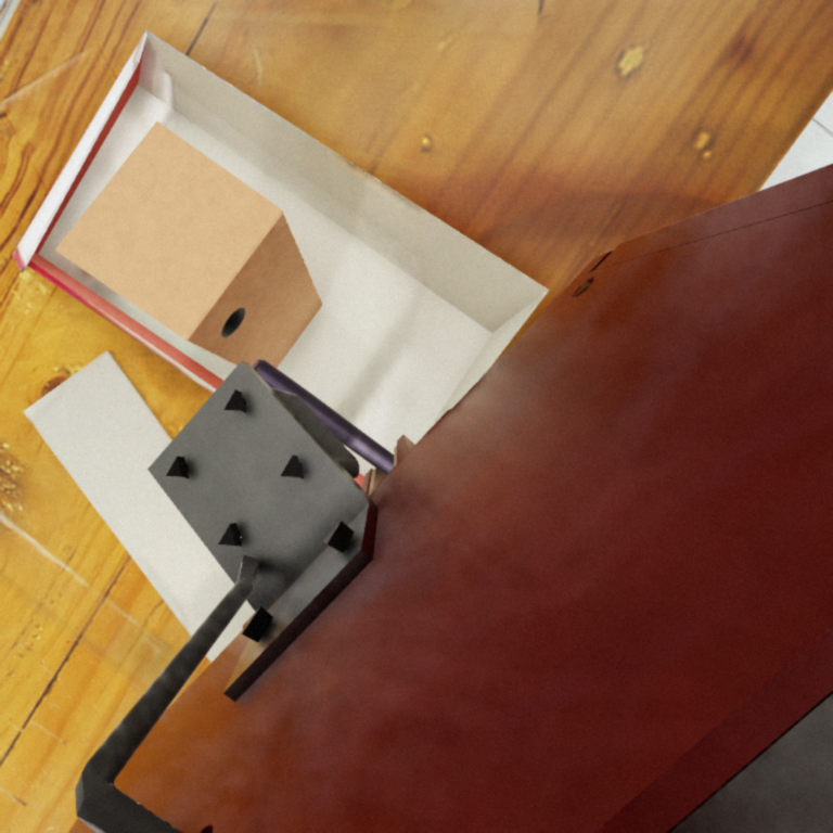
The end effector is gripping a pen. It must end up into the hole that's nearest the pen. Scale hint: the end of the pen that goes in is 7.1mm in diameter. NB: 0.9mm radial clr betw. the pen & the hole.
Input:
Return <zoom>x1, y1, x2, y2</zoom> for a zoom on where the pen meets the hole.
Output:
<zoom>190, 270, 350, 430</zoom>
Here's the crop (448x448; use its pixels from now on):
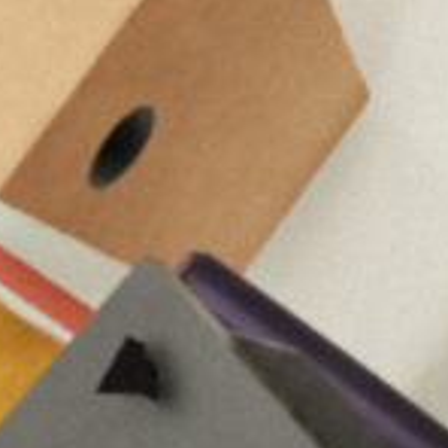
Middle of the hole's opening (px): (122, 148)
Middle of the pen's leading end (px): (179, 268)
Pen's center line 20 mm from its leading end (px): (329, 379)
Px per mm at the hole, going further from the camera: 3.7
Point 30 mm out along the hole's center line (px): (361, 315)
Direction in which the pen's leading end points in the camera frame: [-0.67, -0.56, -0.48]
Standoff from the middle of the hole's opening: 11.9 mm
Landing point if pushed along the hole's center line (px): (84, 202)
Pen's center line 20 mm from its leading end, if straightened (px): (338, 379)

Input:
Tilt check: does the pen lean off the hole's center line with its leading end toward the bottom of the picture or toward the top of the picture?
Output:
Up

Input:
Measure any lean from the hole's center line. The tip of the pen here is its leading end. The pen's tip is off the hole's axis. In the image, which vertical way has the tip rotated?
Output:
Up

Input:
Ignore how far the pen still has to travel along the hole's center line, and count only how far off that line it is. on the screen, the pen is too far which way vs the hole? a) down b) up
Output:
a

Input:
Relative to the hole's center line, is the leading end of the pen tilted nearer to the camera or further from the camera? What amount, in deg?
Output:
27 degrees nearer

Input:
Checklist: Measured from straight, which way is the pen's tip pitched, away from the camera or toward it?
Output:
The tip is pitched 27° toward the camera.

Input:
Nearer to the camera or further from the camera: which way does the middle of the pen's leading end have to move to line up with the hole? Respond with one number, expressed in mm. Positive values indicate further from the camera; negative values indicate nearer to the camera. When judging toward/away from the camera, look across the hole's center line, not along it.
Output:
-0.4
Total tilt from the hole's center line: 27 degrees
